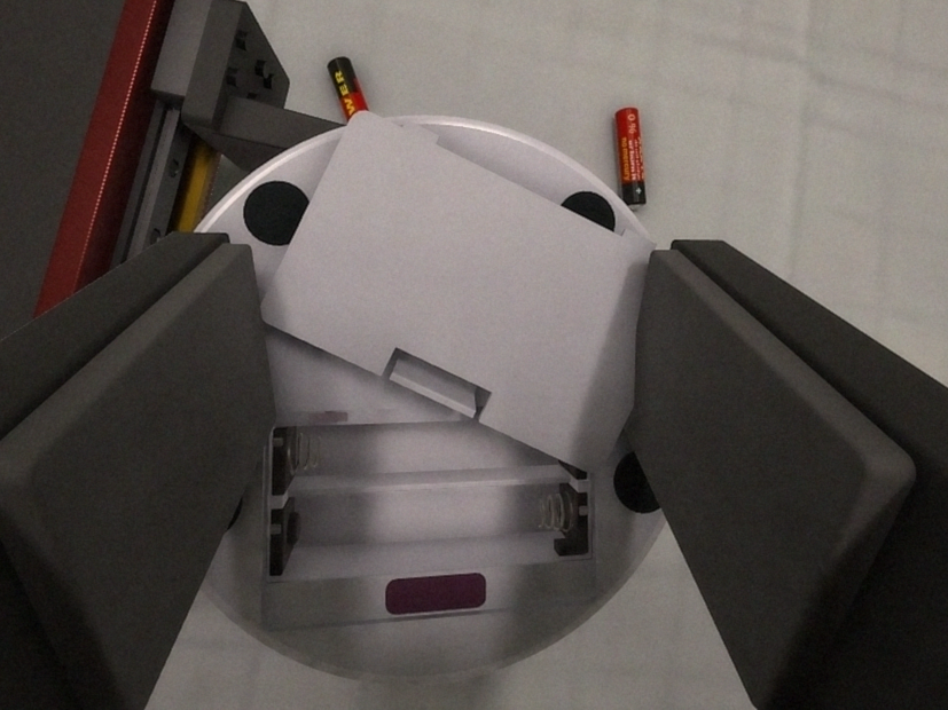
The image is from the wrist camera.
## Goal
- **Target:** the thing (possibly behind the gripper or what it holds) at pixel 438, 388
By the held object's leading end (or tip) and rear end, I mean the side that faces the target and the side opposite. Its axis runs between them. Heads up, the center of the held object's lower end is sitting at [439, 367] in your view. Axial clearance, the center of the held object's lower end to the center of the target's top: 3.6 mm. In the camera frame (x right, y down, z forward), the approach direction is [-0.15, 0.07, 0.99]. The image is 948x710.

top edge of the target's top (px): [439, 112]
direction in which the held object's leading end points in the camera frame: [-0.05, -0.03, 1.00]
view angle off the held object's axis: 12°
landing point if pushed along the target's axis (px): [437, 364]
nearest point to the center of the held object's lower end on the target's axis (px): [441, 392]

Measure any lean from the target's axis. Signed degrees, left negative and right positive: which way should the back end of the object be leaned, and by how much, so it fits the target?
+6°

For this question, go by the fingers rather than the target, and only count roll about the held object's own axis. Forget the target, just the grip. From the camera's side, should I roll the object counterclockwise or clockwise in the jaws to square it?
counterclockwise

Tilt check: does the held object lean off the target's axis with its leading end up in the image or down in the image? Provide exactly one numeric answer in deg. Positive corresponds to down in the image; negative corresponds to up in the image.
-6

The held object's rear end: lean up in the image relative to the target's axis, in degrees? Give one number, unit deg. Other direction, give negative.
-6

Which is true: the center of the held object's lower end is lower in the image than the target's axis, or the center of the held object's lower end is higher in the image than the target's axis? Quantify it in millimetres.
higher, 3.7 mm
